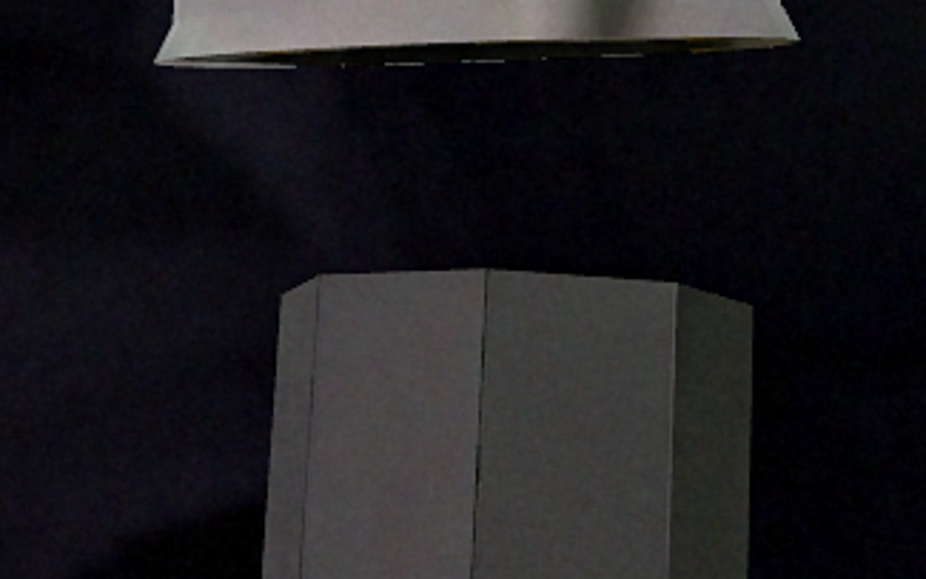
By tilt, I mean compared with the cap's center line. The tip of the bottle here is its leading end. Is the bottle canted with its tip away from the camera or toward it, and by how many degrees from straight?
Tip away from the camera, 11°
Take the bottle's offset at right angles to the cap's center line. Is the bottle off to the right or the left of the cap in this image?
The right
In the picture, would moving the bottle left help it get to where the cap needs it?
Yes
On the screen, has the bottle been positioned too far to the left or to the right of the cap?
It has been positioned too far to the right.
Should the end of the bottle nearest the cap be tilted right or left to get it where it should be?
left
